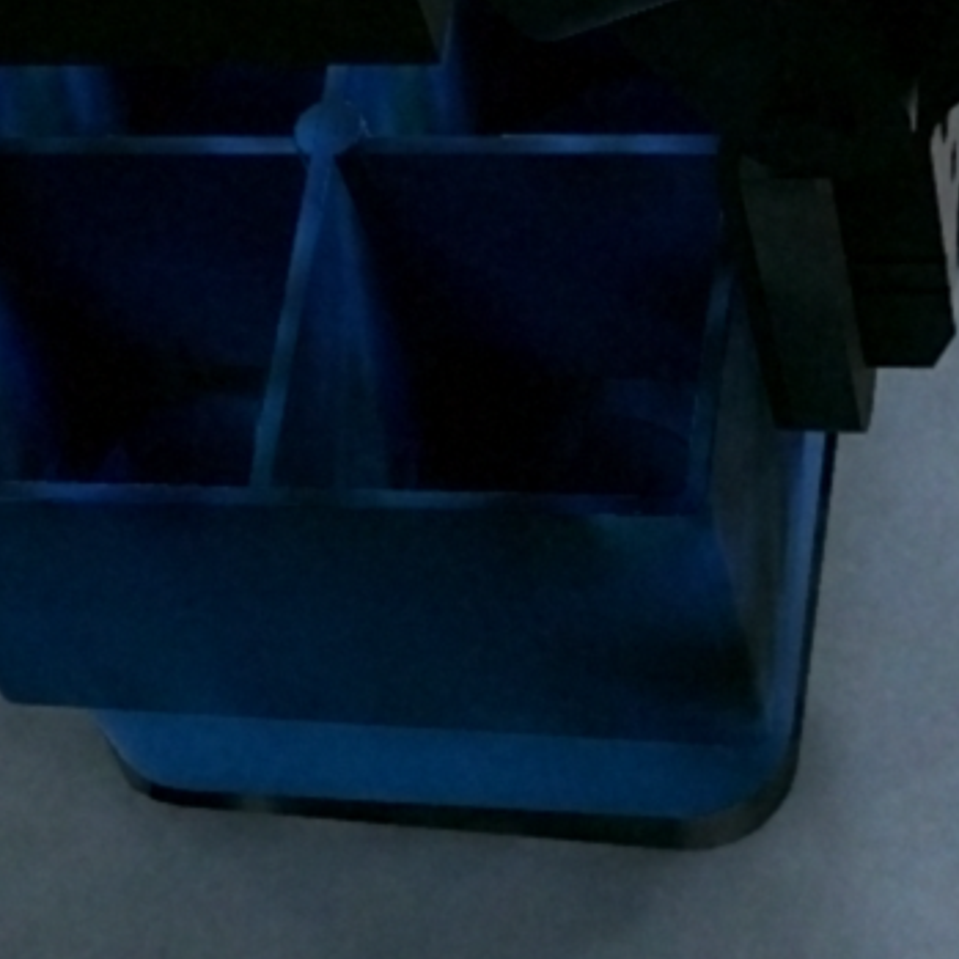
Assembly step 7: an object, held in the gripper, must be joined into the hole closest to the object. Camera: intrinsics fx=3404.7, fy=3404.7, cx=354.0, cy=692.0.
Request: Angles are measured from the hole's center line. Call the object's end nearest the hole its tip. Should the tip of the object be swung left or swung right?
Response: It should be swung left.

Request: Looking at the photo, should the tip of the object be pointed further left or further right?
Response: It should be pointed further left.

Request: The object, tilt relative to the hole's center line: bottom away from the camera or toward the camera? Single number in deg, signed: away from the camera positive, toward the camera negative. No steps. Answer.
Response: 1

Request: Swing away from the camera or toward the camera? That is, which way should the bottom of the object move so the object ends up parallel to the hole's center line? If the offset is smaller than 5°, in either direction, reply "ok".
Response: ok

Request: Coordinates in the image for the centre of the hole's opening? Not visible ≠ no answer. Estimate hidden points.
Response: (481, 508)

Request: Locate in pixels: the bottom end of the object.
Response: (477, 482)

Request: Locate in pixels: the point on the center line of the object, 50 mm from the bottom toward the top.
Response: (345, 167)

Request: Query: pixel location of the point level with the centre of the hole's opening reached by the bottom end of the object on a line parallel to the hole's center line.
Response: (483, 504)

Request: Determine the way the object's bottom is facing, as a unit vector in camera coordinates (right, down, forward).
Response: [0.23, 0.41, 0.88]

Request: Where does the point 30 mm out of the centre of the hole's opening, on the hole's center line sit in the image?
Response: (433, 324)

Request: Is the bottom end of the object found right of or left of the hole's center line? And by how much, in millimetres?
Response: 0 mm

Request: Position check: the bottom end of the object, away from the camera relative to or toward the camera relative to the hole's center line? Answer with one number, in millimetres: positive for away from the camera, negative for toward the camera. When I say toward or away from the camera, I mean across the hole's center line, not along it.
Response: 0

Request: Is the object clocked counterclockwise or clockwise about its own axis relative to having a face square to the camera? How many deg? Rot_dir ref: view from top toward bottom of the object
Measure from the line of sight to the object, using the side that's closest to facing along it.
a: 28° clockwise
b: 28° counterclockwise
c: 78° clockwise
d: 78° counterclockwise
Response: a

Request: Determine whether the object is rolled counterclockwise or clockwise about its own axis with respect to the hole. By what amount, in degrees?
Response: 0°

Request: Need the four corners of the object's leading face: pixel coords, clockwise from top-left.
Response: (210, 182), (853, 186), (781, 825), (91, 786)

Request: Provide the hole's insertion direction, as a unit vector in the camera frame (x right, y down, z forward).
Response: [0.16, 0.44, 0.88]
